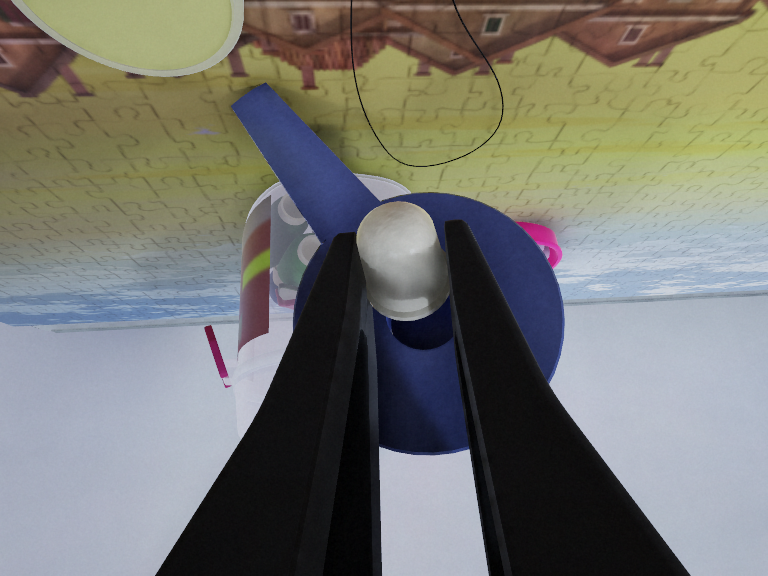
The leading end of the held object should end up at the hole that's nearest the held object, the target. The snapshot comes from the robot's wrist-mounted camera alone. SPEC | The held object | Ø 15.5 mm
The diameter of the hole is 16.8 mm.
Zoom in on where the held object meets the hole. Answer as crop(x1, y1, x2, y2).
crop(300, 180, 520, 400)
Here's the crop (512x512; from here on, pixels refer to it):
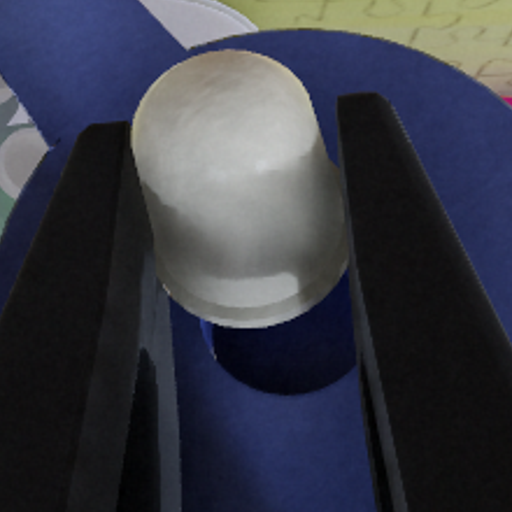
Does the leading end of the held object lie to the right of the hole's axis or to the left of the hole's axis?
Left
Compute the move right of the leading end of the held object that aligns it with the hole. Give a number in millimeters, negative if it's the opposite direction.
1.6
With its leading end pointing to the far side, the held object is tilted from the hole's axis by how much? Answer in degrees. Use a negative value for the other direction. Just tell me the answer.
-7
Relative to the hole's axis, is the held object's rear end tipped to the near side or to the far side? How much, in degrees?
7° to the far side
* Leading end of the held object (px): (250, 230)
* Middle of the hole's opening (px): (287, 306)
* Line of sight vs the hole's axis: 15°
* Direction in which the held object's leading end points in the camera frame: [0.17, 0.41, 0.90]
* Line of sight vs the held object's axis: 26°
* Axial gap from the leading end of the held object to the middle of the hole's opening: 23.4 mm
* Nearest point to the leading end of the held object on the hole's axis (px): (271, 226)
